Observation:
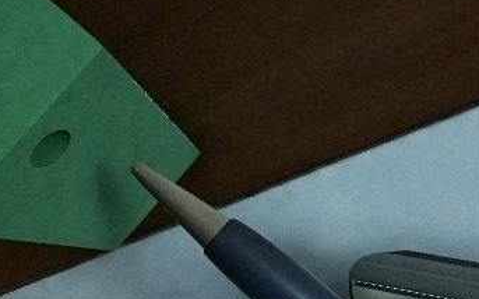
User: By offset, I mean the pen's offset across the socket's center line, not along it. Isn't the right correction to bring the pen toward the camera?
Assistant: Yes
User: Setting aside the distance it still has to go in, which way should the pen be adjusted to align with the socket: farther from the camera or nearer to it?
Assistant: Nearer
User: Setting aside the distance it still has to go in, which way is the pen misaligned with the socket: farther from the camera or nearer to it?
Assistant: Farther
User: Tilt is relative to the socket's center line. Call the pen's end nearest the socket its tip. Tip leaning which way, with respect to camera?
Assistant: Toward the camera.
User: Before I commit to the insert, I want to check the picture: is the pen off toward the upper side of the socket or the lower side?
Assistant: It's off toward the upper side in the picture.
